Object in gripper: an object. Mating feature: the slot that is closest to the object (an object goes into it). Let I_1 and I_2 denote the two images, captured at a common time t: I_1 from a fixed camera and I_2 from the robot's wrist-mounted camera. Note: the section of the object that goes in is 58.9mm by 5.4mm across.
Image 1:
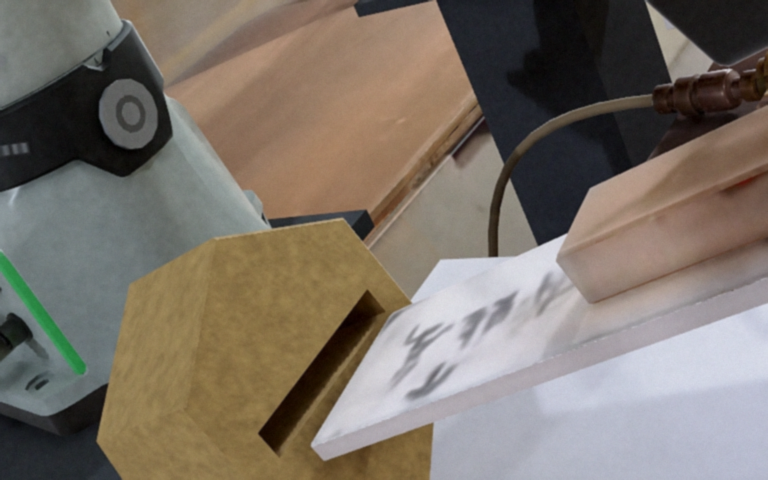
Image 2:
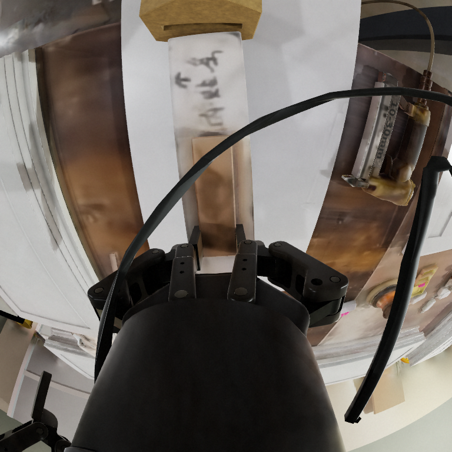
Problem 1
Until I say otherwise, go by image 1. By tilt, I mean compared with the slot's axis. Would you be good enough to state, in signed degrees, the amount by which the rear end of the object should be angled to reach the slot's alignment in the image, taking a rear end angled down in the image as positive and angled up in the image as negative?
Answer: +2°

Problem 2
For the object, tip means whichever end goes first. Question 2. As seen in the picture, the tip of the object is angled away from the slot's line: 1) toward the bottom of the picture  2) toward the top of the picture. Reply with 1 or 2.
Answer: 1

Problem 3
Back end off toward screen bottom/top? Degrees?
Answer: Toward screen top, 2°

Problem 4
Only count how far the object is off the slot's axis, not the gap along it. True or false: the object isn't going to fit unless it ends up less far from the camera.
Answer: True

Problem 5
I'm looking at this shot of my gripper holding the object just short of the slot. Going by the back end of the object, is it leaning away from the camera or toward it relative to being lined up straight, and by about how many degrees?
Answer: Away from the camera, 4°

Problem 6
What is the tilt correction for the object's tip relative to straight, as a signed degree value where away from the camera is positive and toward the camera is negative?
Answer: +4°

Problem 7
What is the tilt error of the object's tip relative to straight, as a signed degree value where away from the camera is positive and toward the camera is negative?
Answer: -4°

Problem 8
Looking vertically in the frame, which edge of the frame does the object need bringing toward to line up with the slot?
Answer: The top edge
